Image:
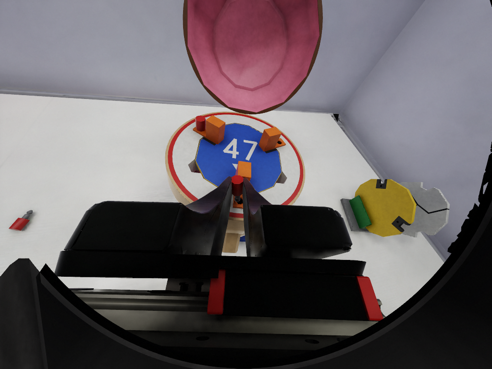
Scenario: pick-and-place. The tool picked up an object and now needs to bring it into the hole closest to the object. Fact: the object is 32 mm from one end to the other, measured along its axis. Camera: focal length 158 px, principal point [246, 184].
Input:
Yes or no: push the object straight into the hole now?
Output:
No. Swing the object's upper end 14° to the right and 11° nearer to the camera, pivoting on its leading end. Shift the object 1.9 mm to the right and 4.0 mm further from the camera. Then guide it straight in.
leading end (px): [237, 201]
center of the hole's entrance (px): [239, 200]
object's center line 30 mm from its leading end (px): [237, 180]
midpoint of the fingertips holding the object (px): [237, 175]
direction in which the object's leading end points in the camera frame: [-0.03, 0.73, 0.68]
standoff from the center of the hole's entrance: 3.3 mm
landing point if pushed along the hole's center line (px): [236, 203]
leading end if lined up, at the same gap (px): [240, 199]
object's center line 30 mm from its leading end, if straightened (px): [242, 187]
